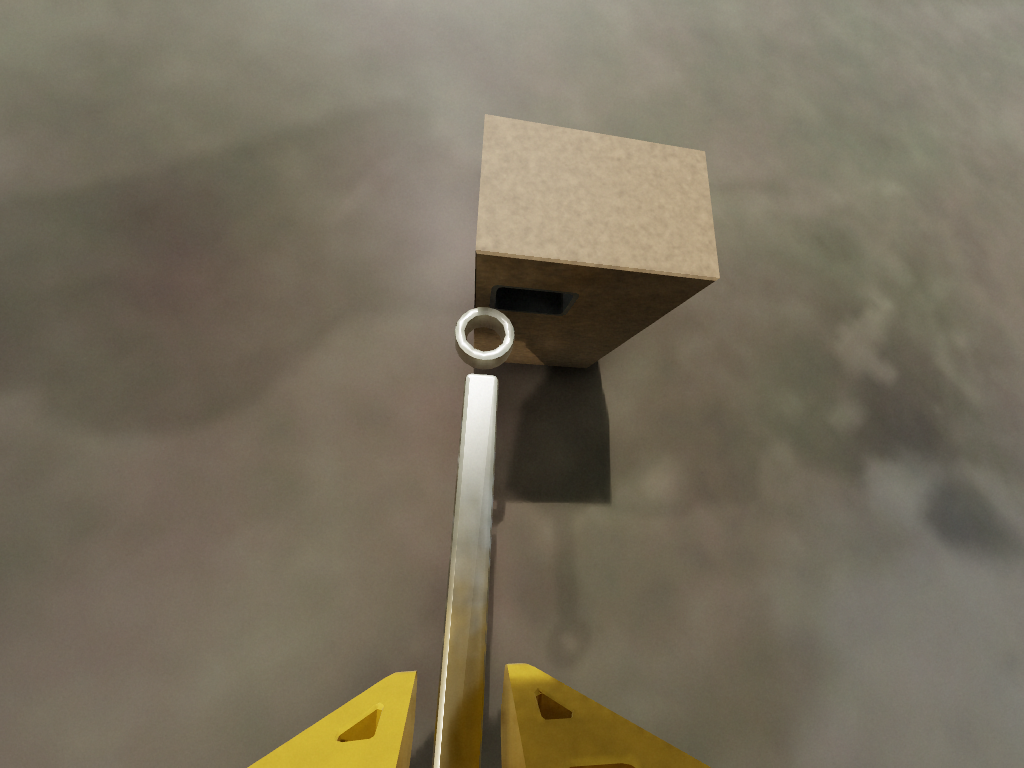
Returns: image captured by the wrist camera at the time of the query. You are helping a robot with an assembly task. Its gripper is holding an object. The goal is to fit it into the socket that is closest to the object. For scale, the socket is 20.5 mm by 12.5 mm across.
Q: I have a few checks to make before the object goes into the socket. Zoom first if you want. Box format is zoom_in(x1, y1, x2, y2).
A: zoom_in(390, 260, 700, 570)
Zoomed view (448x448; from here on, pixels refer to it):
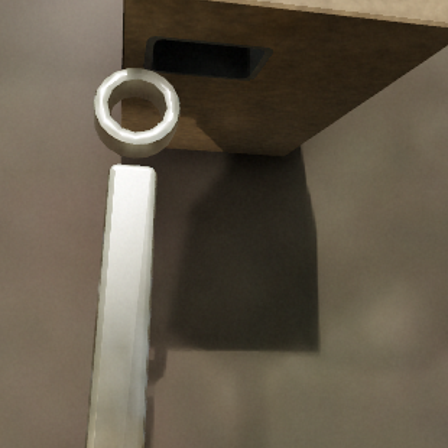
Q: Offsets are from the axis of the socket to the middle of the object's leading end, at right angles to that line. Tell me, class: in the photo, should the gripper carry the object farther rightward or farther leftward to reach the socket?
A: It should carry it farther rightward.
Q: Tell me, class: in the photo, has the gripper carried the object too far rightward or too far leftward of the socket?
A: It has carried it too far leftward.
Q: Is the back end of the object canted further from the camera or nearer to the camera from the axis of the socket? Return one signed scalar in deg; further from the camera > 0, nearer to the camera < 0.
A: -6
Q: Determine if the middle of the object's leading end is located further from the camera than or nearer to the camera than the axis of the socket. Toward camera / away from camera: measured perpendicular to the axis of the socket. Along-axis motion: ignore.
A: Nearer
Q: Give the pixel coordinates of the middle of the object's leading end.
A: (138, 76)
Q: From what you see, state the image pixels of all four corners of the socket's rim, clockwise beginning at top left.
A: (154, 38), (267, 49), (247, 79), (149, 70)
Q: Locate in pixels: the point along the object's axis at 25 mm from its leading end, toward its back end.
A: (129, 210)
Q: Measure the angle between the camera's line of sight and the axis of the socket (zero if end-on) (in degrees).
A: 63°
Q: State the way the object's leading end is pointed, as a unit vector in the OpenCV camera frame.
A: [0.03, -0.95, 0.32]
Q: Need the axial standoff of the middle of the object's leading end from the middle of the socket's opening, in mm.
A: 5.6 mm
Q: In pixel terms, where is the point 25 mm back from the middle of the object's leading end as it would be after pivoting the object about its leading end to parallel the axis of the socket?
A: (130, 213)
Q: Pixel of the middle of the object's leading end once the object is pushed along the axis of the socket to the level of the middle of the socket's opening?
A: (140, 48)
